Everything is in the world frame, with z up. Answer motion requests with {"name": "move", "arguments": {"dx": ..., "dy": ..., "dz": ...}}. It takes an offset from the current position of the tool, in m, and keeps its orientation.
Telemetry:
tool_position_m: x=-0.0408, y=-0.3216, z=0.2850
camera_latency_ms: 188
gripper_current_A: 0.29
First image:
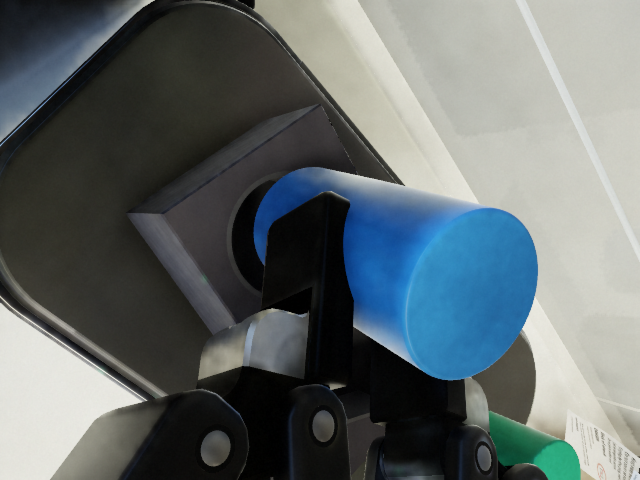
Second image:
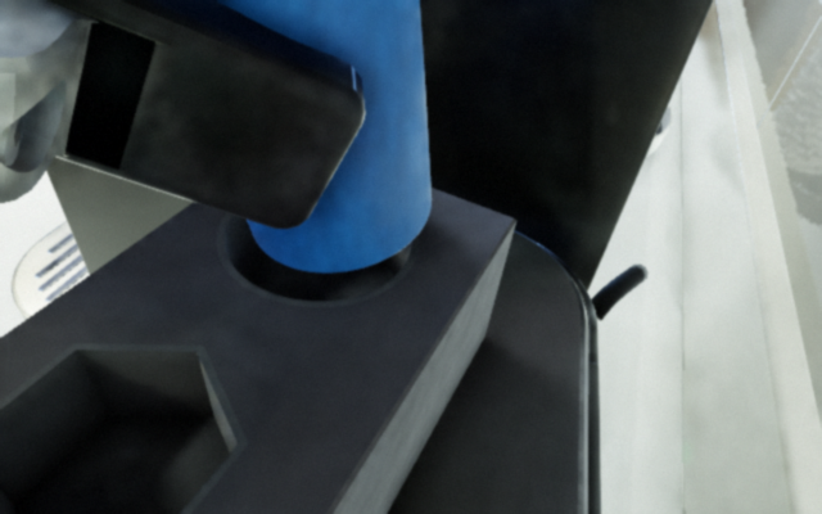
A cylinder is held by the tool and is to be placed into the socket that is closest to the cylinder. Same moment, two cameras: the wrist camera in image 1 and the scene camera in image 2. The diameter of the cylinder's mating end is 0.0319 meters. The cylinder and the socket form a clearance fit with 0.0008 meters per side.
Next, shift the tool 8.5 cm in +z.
{"name": "move", "arguments": {"dx": 0.0000, "dy": 0.0000, "dz": 0.0850}}

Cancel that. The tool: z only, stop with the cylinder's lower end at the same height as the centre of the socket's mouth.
{"name": "move", "arguments": {"dx": 0.0000, "dy": 0.0000, "dz": -0.0064}}
